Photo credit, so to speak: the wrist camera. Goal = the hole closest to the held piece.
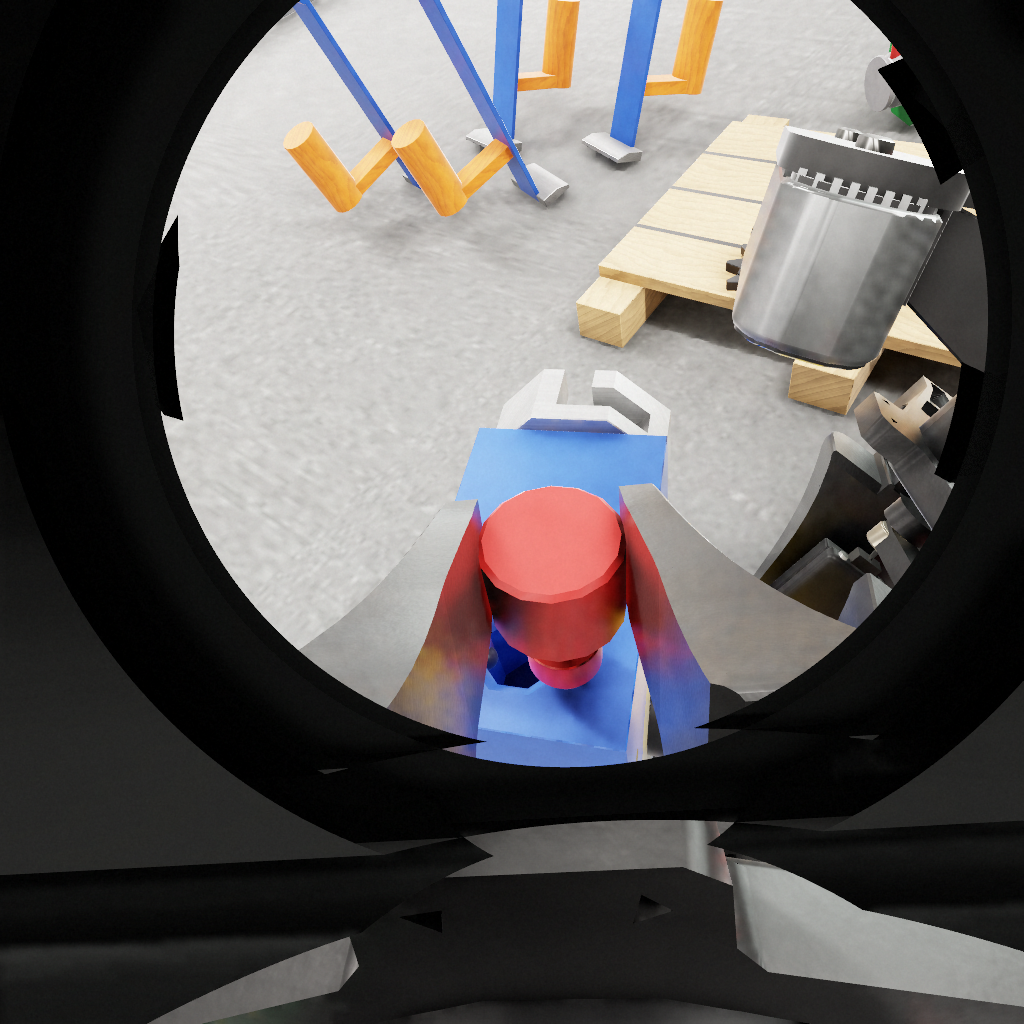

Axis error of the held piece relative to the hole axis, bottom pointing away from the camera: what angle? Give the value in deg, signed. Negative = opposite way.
-2.4
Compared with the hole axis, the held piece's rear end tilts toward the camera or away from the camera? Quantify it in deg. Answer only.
away, 2.4°
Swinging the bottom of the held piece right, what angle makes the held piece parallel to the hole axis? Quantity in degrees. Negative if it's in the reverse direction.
4.3
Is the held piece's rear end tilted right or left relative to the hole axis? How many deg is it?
right, 4.3°
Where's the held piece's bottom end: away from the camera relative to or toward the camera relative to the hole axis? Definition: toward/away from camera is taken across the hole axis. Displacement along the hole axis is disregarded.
toward
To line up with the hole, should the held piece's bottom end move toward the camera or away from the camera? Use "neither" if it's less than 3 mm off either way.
away
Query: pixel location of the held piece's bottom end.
(566,664)
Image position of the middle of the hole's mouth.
(519,647)
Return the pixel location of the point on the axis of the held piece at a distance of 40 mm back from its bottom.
(552,551)
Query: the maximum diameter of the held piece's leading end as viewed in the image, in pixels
62 px
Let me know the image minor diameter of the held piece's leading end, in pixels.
54 px
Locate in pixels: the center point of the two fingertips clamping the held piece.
(552,538)
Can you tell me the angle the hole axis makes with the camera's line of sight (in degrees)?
29.1°
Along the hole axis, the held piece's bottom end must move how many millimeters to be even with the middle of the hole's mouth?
2.1 mm
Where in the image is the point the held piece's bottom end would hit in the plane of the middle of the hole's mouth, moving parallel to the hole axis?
(567,668)
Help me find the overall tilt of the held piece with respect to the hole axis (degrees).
4.9°
